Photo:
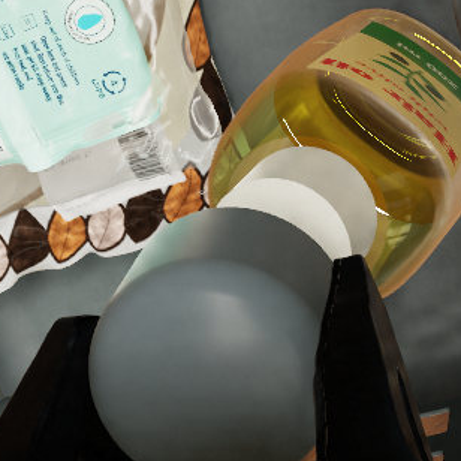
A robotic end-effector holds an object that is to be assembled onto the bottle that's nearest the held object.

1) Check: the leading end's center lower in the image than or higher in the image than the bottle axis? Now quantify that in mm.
Higher, 3 mm
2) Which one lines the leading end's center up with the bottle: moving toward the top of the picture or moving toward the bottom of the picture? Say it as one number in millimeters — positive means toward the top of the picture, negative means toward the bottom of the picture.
-3
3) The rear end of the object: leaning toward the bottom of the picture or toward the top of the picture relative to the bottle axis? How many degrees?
Down, 1 degree
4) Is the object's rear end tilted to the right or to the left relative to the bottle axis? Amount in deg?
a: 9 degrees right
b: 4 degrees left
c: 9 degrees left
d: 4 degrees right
a
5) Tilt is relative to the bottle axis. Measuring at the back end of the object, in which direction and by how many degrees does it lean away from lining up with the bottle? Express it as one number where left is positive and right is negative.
-9°
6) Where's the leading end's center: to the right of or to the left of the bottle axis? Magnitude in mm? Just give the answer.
Right, 4 mm
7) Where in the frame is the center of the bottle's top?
(274, 253)
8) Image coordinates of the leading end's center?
(236, 314)
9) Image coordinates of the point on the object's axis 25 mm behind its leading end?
(203, 397)
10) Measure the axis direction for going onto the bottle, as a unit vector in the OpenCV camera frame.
[0.26, -0.24, 0.94]
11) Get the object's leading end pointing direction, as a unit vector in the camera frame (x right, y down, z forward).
[0.11, -0.27, 0.96]
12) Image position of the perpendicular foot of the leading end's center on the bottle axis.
(213, 327)
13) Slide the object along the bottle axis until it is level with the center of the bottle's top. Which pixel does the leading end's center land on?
(294, 242)
